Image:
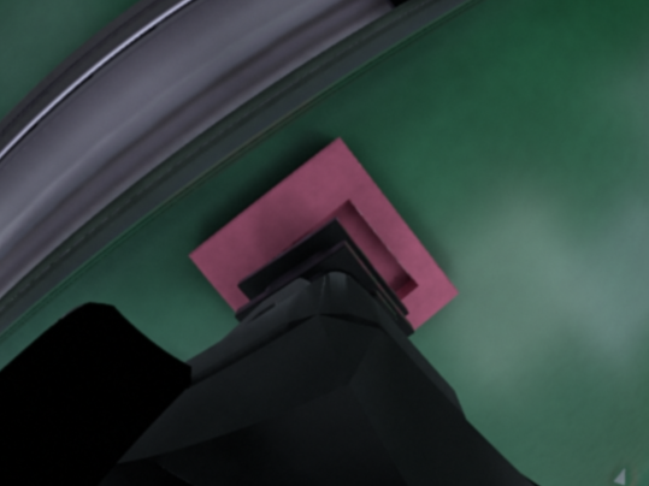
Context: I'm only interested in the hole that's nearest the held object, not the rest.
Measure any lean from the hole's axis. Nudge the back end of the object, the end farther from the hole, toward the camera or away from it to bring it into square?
Toward the camera
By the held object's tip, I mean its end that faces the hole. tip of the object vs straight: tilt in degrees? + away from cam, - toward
-9°
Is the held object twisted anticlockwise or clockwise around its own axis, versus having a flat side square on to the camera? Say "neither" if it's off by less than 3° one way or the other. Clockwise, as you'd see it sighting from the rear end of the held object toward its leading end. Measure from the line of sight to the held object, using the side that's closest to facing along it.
anticlockwise
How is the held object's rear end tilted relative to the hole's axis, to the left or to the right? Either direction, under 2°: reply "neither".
left
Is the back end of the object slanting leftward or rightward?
It slants leftward.
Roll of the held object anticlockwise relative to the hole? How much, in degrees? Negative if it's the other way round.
-2
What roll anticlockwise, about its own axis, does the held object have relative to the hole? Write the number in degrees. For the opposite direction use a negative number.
-2
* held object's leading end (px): (324, 297)
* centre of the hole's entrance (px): (342, 278)
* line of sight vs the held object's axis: 29°
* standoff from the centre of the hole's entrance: 17 mm
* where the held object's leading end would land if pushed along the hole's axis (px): (321, 283)
